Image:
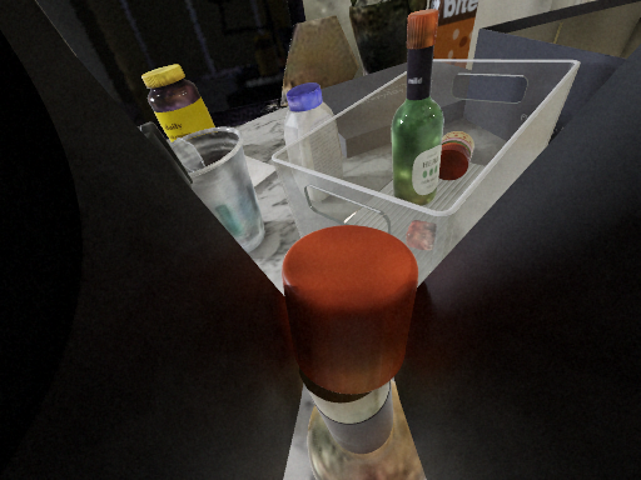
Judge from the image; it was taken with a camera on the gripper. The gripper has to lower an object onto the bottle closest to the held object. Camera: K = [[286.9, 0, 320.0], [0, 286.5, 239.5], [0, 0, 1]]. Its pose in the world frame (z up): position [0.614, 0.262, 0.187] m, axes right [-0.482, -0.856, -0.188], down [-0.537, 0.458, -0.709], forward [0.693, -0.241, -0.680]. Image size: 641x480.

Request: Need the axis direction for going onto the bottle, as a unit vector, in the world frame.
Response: [0.00, 0.00, -1.00]
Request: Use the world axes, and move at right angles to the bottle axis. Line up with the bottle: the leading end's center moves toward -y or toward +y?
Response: +y
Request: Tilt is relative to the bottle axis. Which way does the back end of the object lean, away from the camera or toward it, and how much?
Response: Away from the camera, 8 degrees.
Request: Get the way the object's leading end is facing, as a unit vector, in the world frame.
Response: [-0.08, 0.20, -0.98]
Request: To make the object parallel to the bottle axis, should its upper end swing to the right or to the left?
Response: Left
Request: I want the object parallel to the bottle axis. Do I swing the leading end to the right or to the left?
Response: Right
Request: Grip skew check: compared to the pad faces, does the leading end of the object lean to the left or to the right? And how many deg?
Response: Left, 1°
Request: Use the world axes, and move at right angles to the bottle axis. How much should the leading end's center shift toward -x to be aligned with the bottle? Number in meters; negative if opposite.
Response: -0.0006
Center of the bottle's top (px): (341, 352)
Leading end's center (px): (348, 338)
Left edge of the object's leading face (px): (292, 349)
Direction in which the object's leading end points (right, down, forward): [0.05, 0.83, 0.56]
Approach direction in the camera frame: [0.19, 0.71, 0.68]
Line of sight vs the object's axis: 37°
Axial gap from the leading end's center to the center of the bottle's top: 0.0050 m
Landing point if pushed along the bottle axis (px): (350, 349)
